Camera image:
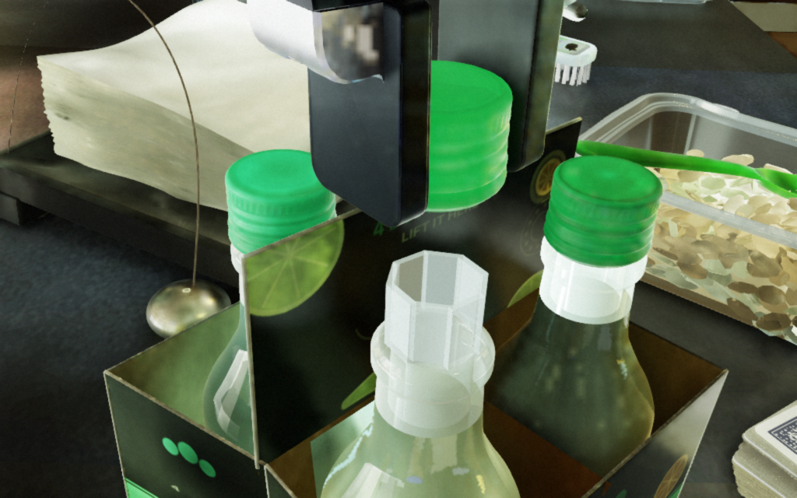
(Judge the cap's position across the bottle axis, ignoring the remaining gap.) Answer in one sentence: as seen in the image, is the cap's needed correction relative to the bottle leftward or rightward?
Its needed correction is rightward.
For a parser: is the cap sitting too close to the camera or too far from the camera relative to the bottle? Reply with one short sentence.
It is too far from the camera.
